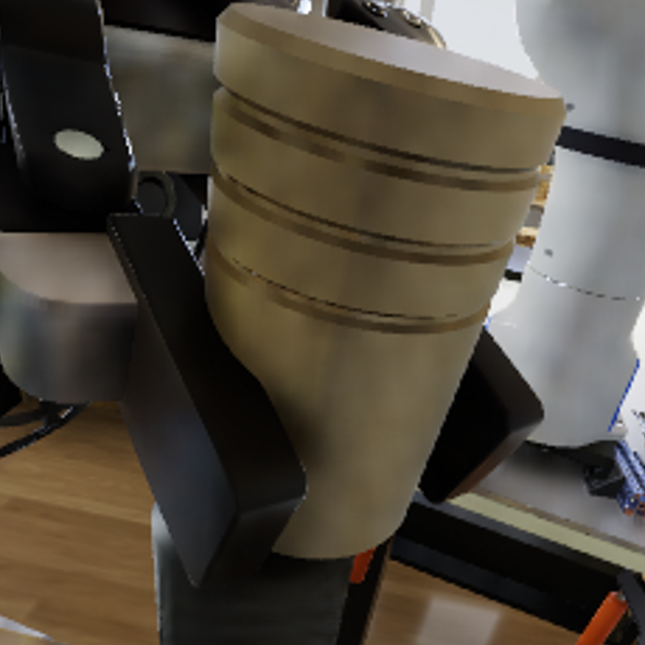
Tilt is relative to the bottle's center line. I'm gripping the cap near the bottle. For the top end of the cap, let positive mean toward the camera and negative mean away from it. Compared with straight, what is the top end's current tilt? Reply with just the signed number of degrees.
5
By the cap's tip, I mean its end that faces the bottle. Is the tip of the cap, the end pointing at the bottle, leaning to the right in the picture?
No
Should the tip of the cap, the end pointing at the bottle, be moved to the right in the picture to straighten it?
Yes
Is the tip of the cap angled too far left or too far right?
Too far left
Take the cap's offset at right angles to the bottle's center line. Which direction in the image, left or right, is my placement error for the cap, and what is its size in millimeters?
Right, 6 mm
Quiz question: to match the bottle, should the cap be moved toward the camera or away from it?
Toward it
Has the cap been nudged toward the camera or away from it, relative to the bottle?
Away from it
